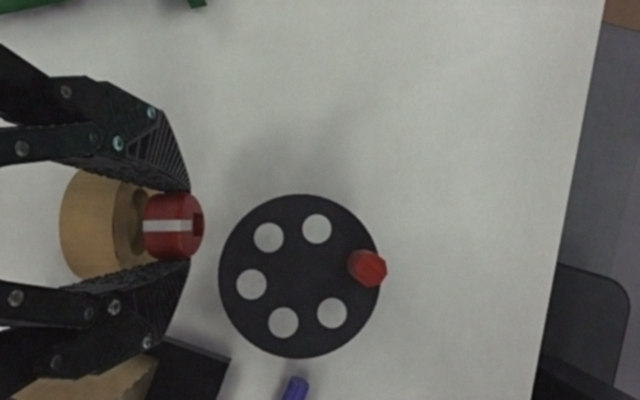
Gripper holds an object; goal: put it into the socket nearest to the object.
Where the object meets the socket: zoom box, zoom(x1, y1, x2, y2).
zoom(10, 140, 220, 350)
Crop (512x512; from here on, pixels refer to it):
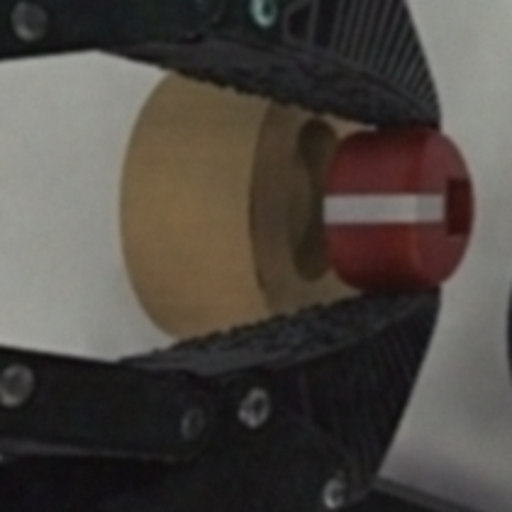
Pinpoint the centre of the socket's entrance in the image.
(321, 199)
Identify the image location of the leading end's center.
(360, 209)
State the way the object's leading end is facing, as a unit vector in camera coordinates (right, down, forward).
[-1.00, 0.02, 0.06]
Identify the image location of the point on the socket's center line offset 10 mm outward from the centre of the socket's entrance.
(365, 199)
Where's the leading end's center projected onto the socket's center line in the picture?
(401, 199)
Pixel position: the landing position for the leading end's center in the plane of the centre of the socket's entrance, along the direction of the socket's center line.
(270, 209)
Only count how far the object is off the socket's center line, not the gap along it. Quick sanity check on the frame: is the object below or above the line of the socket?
Below
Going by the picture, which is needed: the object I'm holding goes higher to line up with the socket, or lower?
higher
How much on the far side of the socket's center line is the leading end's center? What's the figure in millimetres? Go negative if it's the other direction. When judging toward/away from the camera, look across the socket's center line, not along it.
-24.9
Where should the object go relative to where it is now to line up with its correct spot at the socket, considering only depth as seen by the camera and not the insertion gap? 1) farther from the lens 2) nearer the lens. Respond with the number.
1
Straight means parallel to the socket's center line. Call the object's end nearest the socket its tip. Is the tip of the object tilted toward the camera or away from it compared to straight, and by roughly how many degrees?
Away from the camera, 6°
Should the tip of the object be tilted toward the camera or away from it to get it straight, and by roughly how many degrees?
Toward the camera, 6°
